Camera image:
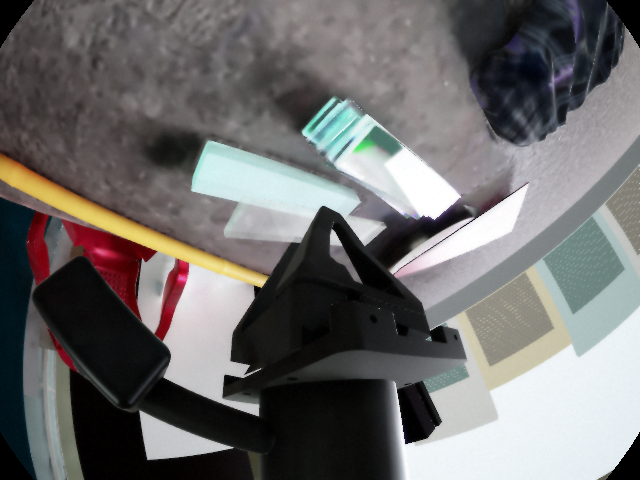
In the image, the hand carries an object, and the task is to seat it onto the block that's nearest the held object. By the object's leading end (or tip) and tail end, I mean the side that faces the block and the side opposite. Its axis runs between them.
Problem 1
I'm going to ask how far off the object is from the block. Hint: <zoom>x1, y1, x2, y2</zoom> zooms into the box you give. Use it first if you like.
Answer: <zoom>120, 50, 420, 350</zoom>
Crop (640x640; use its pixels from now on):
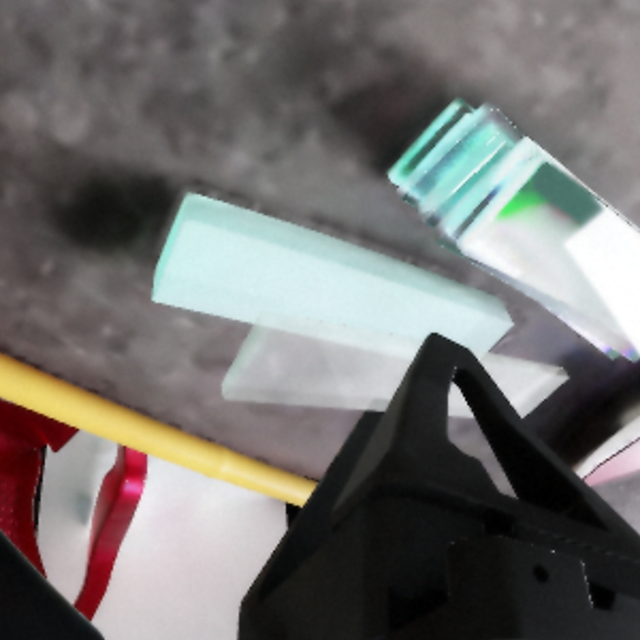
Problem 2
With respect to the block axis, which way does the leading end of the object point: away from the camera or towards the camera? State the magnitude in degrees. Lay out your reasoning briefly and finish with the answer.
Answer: If it were straight, the object would be seen about 54° from end-on
It's seen about 59° from end-on
Its tail end leans 59 - 54 = 5° away from the camera, so its leading end points towards the camera
=> Towards, 5°
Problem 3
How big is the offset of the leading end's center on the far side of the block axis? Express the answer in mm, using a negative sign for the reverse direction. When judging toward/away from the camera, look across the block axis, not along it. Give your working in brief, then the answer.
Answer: Leading end at [422, 373], block at [353, 311]
Gap along the axis ≈ 24.2 mm
Pushed straight on, it lands at [401, 318]
Its miss has a component of 22.0 px away from the camera
Scale that way ≈ 2.12 px/mm
Offset = 22.0 / 2.12 = 10.4 mm
=> 10.4
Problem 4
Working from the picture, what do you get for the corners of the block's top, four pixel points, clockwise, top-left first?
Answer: [183, 216], [516, 323], [466, 375], [150, 302]
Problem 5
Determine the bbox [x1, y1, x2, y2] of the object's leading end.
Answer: [220, 309, 563, 411]
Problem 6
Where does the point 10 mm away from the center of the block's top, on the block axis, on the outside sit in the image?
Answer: [360, 333]
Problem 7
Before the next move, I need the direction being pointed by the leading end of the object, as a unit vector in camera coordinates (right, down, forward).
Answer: [-0.36, -0.81, 0.47]
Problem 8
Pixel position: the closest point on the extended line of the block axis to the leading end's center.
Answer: [370, 368]
